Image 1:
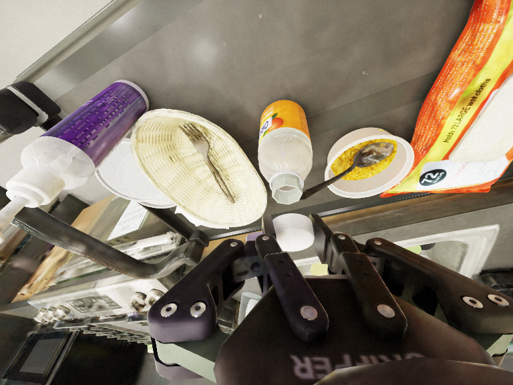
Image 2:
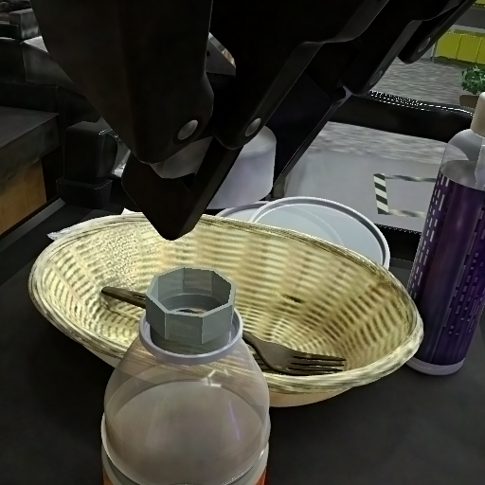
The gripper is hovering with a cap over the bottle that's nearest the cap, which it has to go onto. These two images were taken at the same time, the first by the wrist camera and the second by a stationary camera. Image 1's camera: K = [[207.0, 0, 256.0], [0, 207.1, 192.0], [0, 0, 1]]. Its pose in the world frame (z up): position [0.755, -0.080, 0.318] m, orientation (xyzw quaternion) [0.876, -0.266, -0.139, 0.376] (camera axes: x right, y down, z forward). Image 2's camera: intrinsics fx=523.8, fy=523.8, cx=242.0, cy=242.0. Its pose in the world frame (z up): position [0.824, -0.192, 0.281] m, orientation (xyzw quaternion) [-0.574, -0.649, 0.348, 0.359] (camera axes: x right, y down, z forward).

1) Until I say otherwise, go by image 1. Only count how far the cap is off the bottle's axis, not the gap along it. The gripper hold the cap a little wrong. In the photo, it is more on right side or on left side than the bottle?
Right side

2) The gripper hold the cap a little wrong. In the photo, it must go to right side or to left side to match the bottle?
Left side

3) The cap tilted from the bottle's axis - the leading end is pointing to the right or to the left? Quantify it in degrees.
0°

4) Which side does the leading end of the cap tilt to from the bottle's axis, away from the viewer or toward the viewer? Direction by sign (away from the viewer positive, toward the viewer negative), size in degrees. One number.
0

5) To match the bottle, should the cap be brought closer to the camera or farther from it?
Farther
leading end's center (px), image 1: (290, 226)
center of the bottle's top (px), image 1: (287, 195)
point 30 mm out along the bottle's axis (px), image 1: (289, 221)
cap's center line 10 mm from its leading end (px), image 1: (291, 237)
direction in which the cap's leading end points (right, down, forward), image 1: [0.04, -0.73, 0.68]
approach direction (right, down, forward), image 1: [0.04, -0.73, 0.68]
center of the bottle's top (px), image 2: (191, 288)
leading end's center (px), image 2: (209, 180)
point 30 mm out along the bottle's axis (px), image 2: (193, 202)
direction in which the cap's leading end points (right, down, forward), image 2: [-0.06, 0.86, 0.51]
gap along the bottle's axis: 0.0385 m
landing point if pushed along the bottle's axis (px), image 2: (205, 296)
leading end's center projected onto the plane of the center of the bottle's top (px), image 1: (287, 191)
